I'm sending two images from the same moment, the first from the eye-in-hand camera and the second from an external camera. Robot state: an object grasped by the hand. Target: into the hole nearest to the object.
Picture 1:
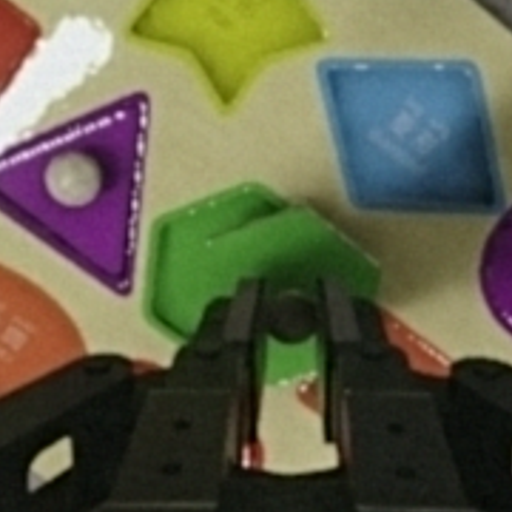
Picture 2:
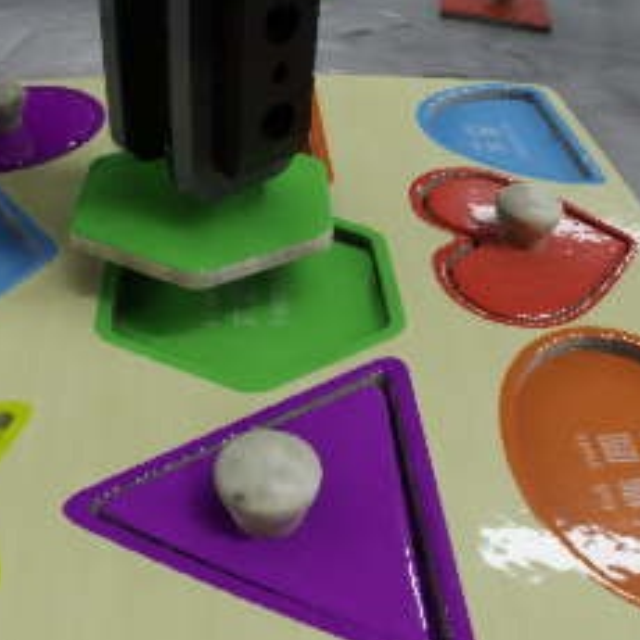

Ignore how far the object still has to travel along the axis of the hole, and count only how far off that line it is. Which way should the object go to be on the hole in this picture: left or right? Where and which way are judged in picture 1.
left

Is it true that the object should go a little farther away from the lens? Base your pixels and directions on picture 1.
Yes
